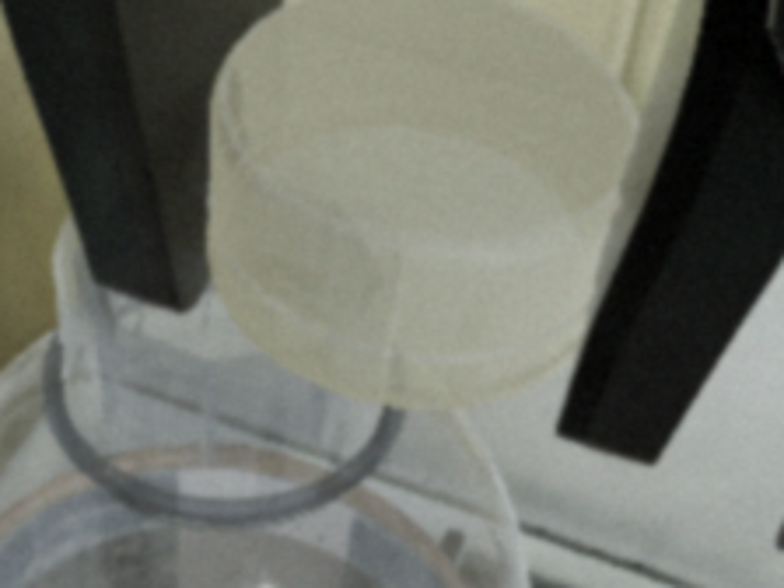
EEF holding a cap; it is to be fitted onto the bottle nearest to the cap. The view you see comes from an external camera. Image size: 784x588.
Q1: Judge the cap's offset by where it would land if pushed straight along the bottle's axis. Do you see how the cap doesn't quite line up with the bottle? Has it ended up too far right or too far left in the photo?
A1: It's ended up too far right.
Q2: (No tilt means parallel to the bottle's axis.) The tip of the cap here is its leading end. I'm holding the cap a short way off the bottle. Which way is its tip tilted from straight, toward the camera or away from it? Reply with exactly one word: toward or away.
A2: away
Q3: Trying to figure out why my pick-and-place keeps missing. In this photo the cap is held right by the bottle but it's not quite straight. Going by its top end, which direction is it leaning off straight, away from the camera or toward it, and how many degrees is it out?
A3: Toward the camera, 7°
